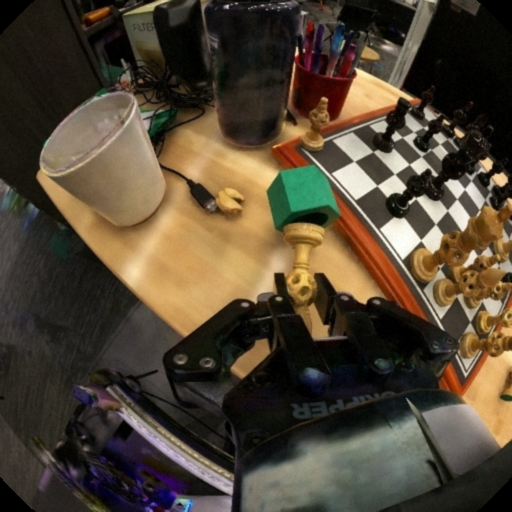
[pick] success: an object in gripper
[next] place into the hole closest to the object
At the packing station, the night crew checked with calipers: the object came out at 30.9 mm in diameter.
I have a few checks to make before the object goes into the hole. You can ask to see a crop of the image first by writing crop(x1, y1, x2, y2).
crop(200, 180, 360, 340)
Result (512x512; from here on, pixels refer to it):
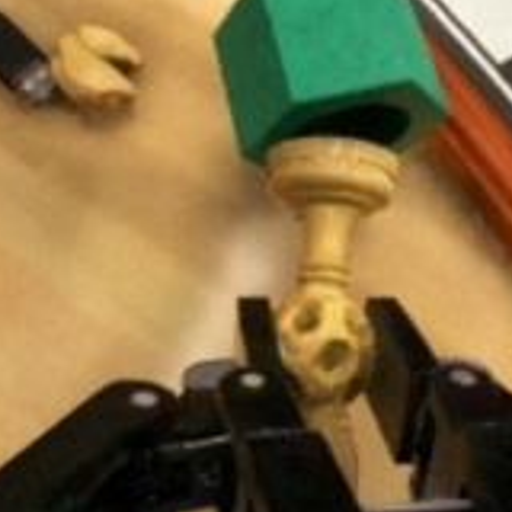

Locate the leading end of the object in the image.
(332, 160)

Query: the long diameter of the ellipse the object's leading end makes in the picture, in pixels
130 px

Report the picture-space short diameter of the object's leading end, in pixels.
43 px

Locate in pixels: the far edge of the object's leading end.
(339, 180)

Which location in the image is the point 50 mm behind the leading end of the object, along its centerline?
(317, 375)

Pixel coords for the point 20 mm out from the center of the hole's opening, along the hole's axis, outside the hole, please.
(369, 214)

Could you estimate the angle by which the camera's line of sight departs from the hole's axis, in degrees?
67 degrees

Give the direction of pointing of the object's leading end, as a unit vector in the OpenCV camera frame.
[0.11, -0.97, 0.20]

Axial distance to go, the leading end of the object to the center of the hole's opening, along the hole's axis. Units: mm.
5.1 mm

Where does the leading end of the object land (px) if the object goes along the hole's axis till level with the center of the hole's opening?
(327, 140)

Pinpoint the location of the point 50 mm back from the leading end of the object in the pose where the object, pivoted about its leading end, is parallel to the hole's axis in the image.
(383, 369)

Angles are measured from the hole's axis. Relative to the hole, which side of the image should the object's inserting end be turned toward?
Left

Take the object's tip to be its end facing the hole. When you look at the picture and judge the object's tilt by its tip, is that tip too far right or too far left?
The tip is too far right.

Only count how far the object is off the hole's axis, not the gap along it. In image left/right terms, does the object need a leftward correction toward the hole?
No

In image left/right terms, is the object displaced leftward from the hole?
Yes

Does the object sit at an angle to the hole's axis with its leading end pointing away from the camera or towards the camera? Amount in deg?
towards, 1 degree

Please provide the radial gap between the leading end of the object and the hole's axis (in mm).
5.3 mm
